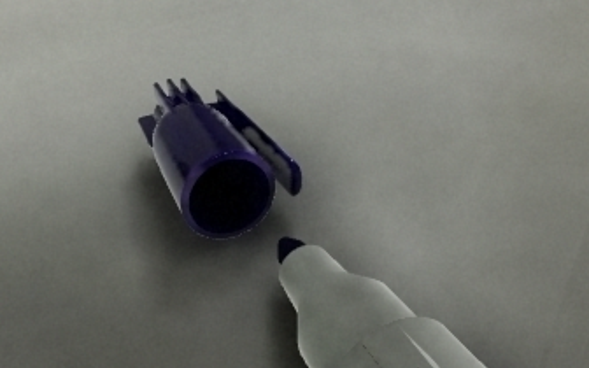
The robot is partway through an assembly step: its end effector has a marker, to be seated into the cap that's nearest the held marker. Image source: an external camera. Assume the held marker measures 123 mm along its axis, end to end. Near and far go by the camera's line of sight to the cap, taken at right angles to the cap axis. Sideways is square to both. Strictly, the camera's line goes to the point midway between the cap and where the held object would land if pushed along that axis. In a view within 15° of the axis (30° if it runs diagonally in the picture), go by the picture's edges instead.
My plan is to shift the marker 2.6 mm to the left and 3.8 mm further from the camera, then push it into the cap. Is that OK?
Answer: Not yet. That move goes the wrong way. Swing the marker's rear end 4° further from the camera, pivoting on its leading end. Move the marker 2.6 mm to the left and 3.8 mm nearer to the camera. Then push it straight in.
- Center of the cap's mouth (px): (230, 197)
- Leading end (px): (282, 241)
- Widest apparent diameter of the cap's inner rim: 85 px
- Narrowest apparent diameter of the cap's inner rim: 70 px
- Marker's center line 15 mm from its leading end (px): (329, 301)
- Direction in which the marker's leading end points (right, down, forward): [-0.39, -0.38, 0.84]
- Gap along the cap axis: 11.2 mm
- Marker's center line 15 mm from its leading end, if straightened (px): (331, 307)
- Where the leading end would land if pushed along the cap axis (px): (255, 203)
